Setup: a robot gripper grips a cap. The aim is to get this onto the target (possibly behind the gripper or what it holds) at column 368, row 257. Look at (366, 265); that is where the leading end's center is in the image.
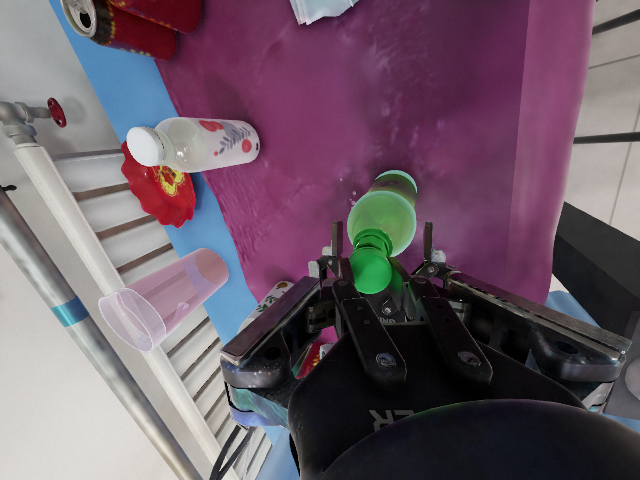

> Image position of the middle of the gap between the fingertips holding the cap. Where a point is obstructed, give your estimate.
(366, 269)
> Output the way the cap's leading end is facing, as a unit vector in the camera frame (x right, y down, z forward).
[0.03, -0.31, 0.95]
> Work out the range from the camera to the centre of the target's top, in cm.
17.8 cm
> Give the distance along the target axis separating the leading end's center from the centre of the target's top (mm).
7.2
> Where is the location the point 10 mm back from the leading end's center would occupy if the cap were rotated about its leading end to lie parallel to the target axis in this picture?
(364, 273)
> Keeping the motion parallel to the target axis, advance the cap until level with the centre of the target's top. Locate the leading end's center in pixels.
(368, 260)
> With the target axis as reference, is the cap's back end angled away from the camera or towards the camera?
towards
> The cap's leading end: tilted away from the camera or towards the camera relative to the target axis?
away
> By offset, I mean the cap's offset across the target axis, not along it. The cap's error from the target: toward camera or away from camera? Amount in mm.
Away from camera, 3.0 mm.
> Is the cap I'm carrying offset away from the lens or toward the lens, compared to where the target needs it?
It's offset away from the lens.
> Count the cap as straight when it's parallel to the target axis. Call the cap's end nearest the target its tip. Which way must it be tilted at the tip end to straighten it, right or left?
right
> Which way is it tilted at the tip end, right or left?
left
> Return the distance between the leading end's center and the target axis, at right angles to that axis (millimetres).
3.2
